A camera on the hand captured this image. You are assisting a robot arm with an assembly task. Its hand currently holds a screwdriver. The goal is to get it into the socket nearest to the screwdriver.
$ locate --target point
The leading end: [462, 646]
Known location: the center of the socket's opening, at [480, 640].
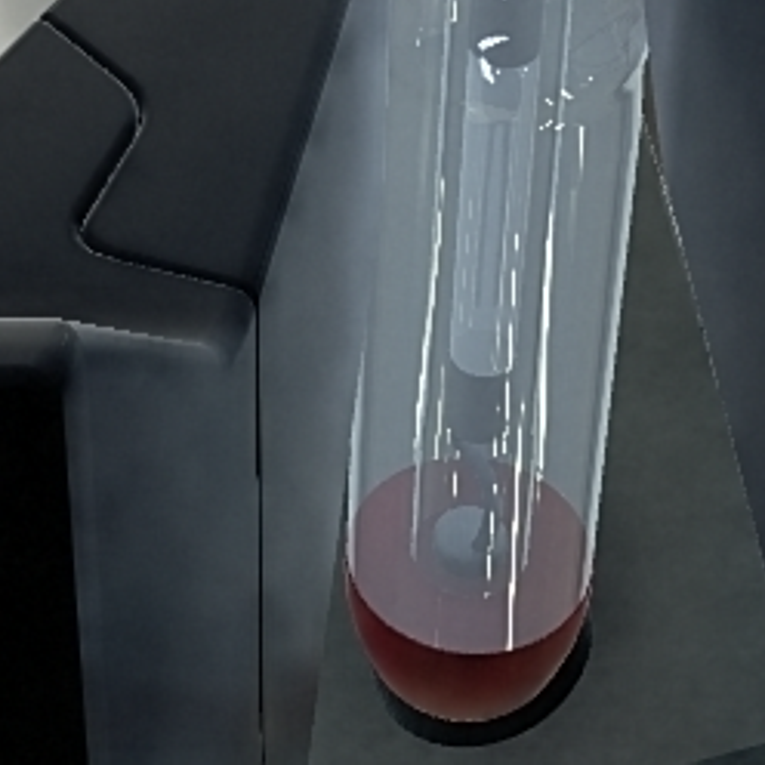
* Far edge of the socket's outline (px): [443, 555]
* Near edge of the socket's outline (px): [521, 733]
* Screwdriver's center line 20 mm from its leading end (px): [479, 414]
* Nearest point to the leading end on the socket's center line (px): [422, 505]
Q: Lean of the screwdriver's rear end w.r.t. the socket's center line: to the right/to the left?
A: Right
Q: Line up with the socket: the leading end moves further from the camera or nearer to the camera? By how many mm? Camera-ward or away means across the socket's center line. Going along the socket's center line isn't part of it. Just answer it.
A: Further, 11.6 mm
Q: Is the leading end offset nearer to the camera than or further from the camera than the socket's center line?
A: Nearer
